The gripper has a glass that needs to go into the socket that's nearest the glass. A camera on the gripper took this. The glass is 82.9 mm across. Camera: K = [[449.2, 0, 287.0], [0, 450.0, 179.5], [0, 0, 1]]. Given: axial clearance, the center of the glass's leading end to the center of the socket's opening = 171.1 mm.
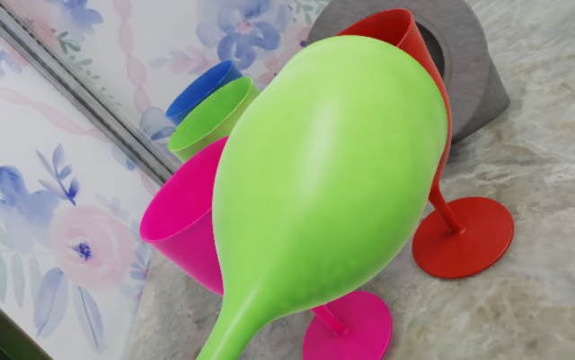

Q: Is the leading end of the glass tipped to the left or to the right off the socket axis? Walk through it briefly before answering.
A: Leading end at (353, 125)
50 mm back along its center line: (318, 185)
If it were straight, that would be at (332, 156)
The difference has a component of 13.2 px to the left
At about 2.66 px/mm, that's 13.2 / 2.66 = 5.0 mm
Its rear end leans asin(5.0 / 50) = 6° that way, so its leading end points to the right
Answer: Right

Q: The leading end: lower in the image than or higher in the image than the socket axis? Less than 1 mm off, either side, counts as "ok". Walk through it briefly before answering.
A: Leading end at (353, 125), socket at (389, 72)
Gap along the axis ≈ 171.1 mm
Pushed straight in, it lands at (385, 78)
Its miss has a component of 5.7 px toward the bottom of the picture
Scale that way ≈ 1.28 px/mm
Offset = 5.7 / 1.28 = 4.5 mm
Answer: Lower

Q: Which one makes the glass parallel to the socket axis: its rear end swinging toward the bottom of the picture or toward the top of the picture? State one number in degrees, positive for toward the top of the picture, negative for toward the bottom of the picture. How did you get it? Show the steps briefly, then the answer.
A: Leading end at (353, 125)
50 mm back along its center line: (318, 185)
If it were straight, that would be at (332, 156)
The difference has a component of 31.6 px toward the bottom of the picture
At about 2.56 px/mm, that's 31.6 / 2.56 = 12.3 mm
Its rear end leans asin(12.3 / 50) = 14° that way, so its leading end points toward the top of the picture
Answer: 14

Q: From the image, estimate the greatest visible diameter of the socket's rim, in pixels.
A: 110

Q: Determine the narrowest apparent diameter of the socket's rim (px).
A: 105

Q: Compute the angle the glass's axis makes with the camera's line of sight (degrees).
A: 31

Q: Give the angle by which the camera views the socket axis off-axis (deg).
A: 8

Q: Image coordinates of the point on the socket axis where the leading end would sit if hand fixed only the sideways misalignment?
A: (359, 116)
